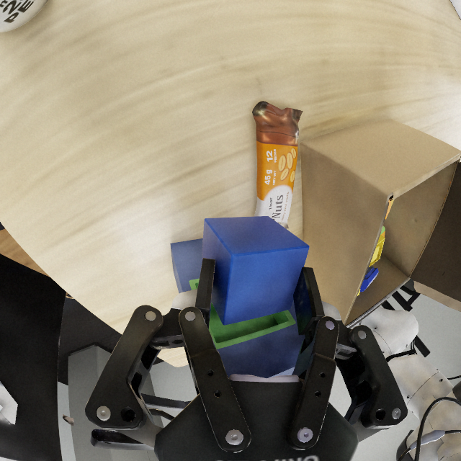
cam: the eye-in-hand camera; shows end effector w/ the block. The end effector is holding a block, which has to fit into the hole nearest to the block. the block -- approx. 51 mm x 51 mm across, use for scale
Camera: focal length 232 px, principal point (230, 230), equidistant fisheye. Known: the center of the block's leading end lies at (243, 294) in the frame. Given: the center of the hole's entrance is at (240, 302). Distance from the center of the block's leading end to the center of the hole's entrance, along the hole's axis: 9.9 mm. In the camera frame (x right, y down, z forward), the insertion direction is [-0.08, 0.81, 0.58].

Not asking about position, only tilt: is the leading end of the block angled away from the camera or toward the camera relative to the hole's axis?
Toward

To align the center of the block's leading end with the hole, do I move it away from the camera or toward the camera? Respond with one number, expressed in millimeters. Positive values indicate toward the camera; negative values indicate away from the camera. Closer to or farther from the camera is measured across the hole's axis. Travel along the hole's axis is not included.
-0.1

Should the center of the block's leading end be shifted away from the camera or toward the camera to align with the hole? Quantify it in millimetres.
Away, 0.1 mm

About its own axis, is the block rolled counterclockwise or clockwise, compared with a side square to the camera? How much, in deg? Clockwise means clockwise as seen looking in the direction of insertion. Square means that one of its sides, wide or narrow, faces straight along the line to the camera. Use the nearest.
Counterclockwise, 31°

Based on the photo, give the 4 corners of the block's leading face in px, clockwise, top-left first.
(200, 279), (258, 271), (290, 309), (222, 326)

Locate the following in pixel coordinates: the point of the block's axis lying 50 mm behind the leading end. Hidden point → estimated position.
(254, 232)

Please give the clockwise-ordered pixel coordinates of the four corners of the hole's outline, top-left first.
(194, 283), (257, 269), (289, 320), (216, 343)

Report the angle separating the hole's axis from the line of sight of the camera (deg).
37°

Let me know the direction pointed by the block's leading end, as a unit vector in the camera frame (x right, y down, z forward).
[-0.11, 0.91, 0.39]

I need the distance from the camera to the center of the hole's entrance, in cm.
17.9 cm

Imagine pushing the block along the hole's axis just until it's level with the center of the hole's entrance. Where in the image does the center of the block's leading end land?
(241, 302)
